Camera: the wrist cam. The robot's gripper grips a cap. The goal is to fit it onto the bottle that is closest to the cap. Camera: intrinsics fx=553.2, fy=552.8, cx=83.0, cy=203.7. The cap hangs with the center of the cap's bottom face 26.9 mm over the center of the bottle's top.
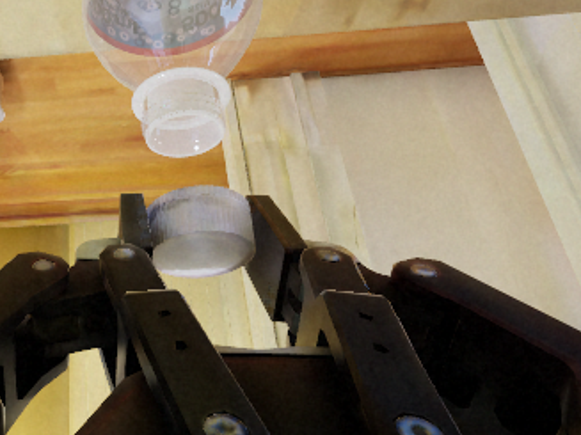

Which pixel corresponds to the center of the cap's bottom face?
(196,212)
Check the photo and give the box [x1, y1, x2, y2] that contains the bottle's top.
[145, 112, 224, 157]
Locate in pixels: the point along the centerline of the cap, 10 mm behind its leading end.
(199,242)
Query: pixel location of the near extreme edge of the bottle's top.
(182,113)
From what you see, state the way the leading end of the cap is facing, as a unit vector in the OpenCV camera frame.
[0.01, -0.84, 0.54]
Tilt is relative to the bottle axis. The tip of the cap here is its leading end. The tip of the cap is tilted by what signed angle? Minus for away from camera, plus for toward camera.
-5°
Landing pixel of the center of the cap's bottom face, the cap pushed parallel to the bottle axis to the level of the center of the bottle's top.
(187,137)
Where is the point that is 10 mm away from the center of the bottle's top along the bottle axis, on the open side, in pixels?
(187,163)
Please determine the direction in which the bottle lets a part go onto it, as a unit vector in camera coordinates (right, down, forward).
[-0.01, -0.89, 0.46]
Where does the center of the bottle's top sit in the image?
(184,136)
